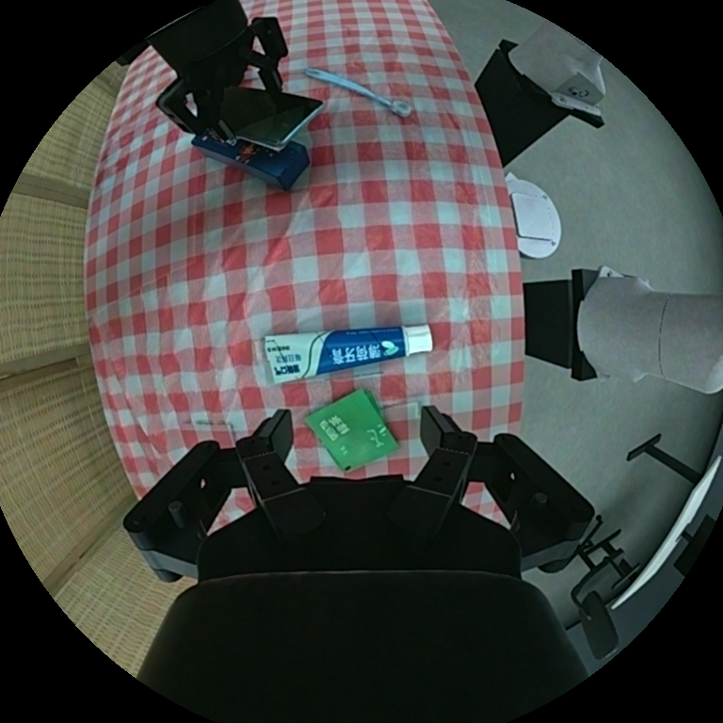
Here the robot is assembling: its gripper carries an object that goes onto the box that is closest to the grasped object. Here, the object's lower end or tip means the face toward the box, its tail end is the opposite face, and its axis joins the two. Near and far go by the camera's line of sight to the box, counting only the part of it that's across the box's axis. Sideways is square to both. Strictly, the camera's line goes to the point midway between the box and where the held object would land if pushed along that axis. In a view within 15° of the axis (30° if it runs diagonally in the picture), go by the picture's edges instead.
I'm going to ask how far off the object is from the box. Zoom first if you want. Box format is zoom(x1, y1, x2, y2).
zoom(140, 20, 400, 280)
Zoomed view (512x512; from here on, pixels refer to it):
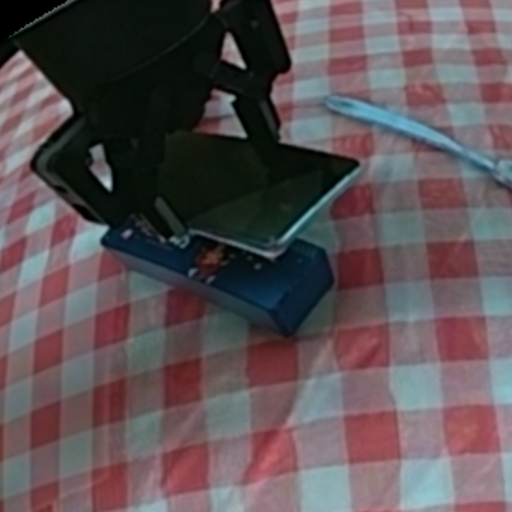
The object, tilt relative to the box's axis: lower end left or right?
Right
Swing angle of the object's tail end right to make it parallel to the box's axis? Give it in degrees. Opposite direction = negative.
3
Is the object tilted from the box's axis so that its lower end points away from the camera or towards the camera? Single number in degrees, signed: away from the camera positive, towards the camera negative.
-7
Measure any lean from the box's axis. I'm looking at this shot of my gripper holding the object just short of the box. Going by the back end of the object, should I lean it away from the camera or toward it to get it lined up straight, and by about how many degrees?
Toward the camera, 7°
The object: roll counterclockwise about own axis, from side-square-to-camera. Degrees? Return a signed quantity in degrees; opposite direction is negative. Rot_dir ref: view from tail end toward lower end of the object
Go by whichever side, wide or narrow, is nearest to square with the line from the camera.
27
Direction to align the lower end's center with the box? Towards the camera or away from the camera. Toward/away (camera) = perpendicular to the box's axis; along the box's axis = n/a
Towards
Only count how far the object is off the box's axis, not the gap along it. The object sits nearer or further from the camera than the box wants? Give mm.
Further, 9.3 mm.
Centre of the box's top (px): [198, 238]
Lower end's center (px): [220, 184]
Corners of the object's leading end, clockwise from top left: [181, 133], [367, 169], [276, 260], [106, 212]
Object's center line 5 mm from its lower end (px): [217, 179]
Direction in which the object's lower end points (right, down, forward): [0.08, -0.11, 0.99]
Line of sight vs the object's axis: 54°
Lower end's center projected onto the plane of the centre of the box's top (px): [233, 206]
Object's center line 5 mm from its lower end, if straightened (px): [217, 179]
